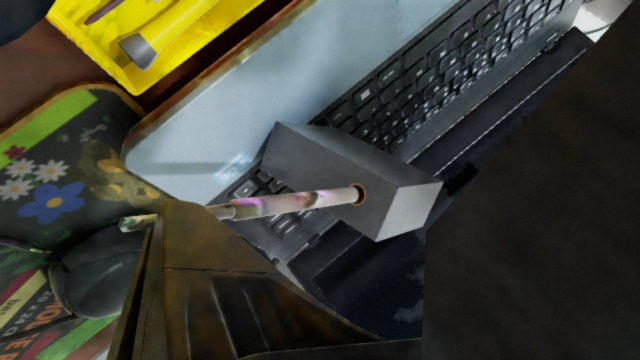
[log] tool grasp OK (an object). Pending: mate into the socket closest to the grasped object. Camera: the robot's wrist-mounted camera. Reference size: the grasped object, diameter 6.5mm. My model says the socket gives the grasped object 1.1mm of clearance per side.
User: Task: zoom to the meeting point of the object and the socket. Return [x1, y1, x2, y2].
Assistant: [300, 150, 400, 250]
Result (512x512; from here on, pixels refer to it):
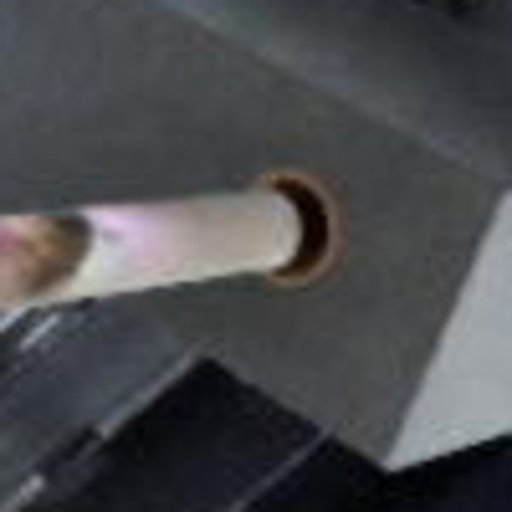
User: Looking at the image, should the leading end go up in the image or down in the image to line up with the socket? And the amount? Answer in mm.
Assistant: 0.2 mm down
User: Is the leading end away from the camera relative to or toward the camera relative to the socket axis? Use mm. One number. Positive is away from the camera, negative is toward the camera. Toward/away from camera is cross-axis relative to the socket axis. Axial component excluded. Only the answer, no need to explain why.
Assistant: -5.7
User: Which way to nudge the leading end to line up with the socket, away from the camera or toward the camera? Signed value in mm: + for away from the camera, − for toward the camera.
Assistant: 5.7
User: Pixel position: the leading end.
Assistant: (272, 227)
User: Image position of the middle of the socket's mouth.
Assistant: (286, 228)
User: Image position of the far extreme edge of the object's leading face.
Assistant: (238, 232)
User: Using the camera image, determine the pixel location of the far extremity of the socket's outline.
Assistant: (244, 233)
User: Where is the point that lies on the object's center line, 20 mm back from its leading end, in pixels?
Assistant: (143, 244)
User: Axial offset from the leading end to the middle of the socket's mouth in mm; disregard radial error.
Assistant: 12.1 mm
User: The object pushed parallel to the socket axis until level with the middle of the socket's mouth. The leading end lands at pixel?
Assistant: (341, 218)
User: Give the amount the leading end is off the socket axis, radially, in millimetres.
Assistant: 5.7
